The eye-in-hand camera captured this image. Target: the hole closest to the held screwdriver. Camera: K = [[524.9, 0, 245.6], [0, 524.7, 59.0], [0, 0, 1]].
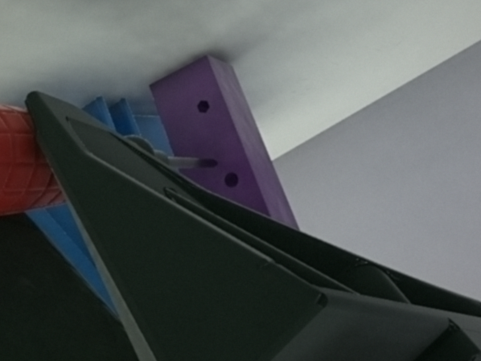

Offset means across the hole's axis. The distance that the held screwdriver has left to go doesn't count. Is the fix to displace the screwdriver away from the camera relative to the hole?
No
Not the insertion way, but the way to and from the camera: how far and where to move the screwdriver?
6 mm closer to the camera
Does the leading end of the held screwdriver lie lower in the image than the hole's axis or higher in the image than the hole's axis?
Higher
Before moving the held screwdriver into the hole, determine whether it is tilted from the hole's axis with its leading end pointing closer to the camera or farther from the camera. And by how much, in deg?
4.3° farther
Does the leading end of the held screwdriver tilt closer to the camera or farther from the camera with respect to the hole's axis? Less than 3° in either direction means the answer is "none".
Farther
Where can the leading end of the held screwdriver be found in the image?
(216, 163)
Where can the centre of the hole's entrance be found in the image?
(231, 179)
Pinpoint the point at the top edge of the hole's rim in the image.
(230, 172)
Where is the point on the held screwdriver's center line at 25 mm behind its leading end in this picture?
(197, 163)
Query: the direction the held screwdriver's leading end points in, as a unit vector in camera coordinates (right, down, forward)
[0.26, 0.19, 0.95]
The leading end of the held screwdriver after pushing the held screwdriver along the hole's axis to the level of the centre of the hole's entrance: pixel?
(218, 163)
